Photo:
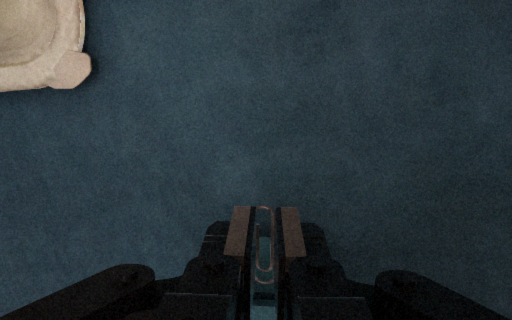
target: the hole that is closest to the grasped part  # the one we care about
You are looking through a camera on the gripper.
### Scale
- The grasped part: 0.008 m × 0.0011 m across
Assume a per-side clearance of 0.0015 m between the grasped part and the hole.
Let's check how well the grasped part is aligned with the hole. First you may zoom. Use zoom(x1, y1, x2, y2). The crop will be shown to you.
zoom(200, 180, 340, 320)
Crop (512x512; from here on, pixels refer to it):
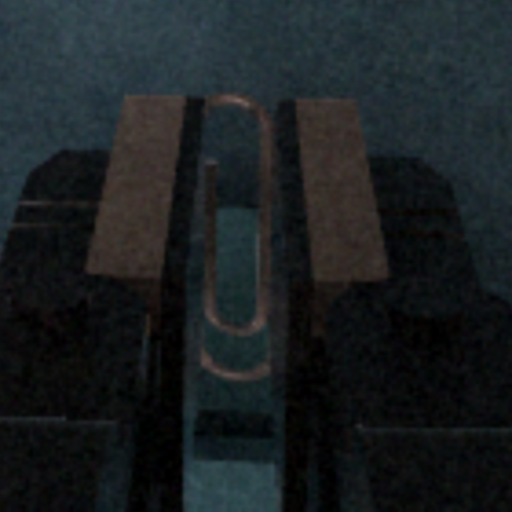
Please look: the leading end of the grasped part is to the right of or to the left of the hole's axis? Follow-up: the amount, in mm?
0 mm
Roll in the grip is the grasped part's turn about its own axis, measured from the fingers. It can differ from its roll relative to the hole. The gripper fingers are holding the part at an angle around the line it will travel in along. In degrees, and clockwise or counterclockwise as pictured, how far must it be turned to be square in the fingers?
12 degrees, counterclockwise
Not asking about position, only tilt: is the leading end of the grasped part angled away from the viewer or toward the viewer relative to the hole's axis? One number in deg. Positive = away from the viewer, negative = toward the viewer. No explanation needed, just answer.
2
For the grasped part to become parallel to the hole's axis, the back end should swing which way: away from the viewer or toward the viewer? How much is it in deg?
2 deg away
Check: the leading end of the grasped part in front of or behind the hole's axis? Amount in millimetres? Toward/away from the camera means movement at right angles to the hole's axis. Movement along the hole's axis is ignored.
0 mm
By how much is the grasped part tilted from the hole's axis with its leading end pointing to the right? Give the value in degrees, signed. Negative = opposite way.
-5
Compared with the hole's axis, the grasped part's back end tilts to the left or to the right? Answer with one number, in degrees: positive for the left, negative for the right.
-5
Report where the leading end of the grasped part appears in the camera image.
x=234, y=380
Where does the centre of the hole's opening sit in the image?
x=236, y=424
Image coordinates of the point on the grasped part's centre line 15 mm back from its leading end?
x=236, y=232
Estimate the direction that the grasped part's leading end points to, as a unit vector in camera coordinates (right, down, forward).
[0.00, 0.93, 0.36]
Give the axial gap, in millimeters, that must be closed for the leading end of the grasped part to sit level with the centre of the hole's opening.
5 mm
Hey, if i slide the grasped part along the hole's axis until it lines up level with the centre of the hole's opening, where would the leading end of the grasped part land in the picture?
x=238, y=424
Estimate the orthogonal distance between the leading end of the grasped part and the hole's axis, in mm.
0
